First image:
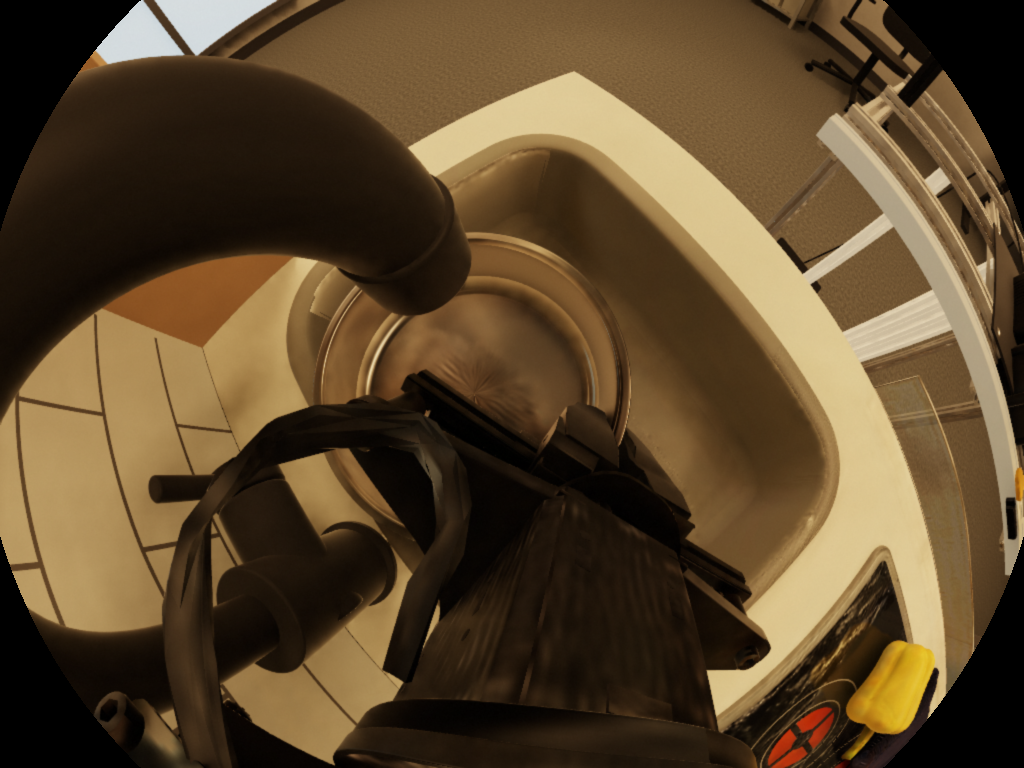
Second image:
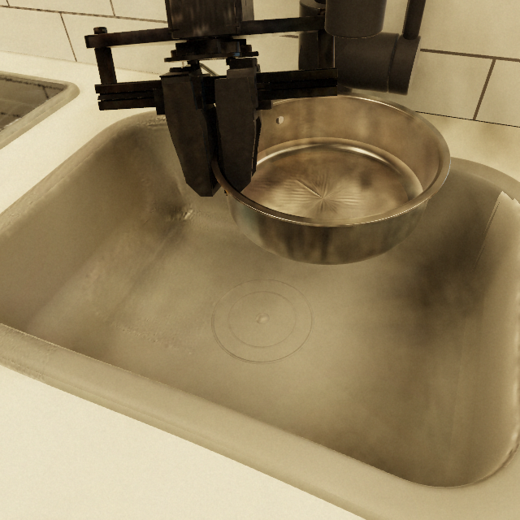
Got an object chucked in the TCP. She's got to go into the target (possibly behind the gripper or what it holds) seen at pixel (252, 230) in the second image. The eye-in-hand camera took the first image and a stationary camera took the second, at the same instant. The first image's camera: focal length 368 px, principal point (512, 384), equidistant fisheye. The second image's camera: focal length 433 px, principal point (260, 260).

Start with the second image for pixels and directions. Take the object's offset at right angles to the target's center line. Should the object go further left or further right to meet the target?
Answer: left

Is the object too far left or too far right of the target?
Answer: right

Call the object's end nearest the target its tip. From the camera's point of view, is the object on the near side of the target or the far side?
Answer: The far side.
